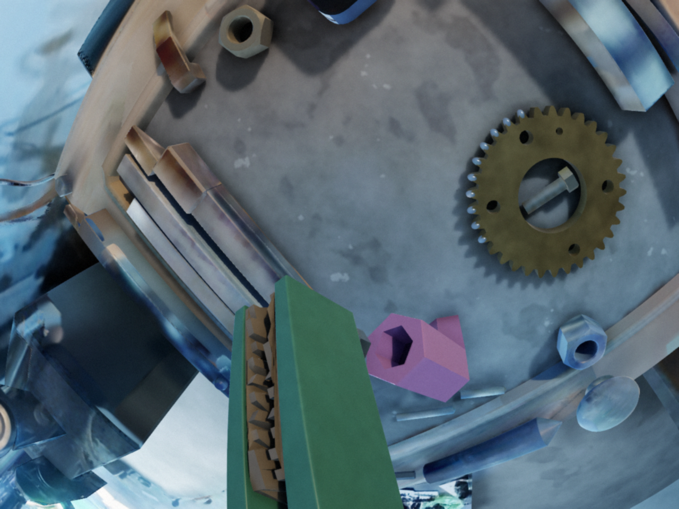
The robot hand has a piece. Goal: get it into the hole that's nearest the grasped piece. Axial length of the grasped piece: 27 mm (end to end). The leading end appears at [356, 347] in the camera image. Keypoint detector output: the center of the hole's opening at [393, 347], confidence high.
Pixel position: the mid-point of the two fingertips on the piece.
[295, 316]
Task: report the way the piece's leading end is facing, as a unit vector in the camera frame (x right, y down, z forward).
[0.65, 0.46, 0.60]
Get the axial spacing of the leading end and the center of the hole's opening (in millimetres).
23 mm
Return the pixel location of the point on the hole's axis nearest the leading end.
[352, 325]
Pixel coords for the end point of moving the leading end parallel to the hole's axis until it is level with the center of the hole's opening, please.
[397, 366]
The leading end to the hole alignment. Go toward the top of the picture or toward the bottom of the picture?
Up
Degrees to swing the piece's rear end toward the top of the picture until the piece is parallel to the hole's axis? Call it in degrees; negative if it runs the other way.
1
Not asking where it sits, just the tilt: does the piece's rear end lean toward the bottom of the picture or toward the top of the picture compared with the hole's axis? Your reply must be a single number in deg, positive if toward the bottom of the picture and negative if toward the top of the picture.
1
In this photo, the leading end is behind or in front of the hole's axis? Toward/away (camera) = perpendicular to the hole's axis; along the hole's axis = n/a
In front
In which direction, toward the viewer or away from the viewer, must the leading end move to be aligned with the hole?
Away
